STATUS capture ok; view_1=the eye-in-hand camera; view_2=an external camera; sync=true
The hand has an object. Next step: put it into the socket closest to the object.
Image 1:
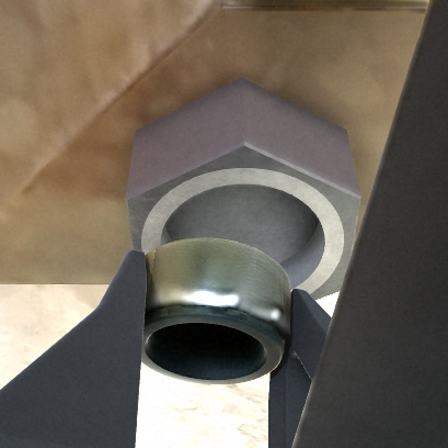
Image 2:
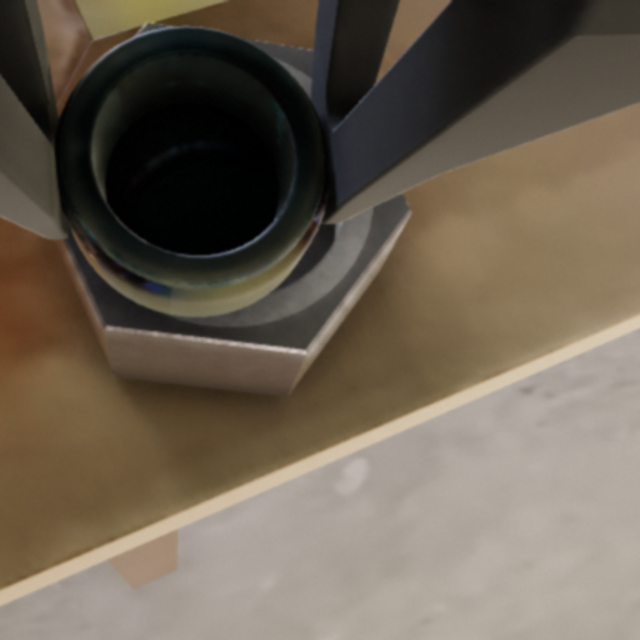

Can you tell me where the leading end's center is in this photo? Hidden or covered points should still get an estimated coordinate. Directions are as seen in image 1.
(212, 281)

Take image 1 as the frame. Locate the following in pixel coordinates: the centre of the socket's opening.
(242, 247)

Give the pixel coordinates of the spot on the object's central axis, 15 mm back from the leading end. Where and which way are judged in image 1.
(206, 340)

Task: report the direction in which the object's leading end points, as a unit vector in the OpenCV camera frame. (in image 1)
[0.07, -0.79, 0.61]

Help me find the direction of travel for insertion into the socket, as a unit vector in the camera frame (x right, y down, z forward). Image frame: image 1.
[0.00, -0.67, 0.74]

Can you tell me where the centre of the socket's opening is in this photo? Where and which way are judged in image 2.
(224, 181)

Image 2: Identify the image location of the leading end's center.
(193, 194)

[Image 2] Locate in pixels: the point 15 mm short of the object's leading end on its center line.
(195, 161)

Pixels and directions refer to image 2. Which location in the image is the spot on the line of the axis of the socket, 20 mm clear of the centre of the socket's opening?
(232, 109)

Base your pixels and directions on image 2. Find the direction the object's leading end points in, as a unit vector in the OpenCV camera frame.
[-0.17, 0.03, 0.98]

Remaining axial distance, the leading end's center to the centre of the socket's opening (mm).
7.2 mm

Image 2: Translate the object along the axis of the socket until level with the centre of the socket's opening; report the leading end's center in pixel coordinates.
(192, 216)

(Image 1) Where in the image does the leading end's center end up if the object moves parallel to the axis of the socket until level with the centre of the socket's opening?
(212, 258)

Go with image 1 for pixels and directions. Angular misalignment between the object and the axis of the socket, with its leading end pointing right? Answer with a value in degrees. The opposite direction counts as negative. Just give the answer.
4

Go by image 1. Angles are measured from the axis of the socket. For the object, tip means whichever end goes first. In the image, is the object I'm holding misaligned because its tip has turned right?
Yes

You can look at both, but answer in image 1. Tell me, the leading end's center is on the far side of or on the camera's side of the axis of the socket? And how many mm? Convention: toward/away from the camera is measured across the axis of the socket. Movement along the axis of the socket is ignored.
far side, 3.5 mm

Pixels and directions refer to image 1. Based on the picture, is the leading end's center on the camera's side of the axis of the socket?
no

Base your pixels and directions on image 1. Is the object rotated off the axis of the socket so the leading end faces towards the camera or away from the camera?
towards
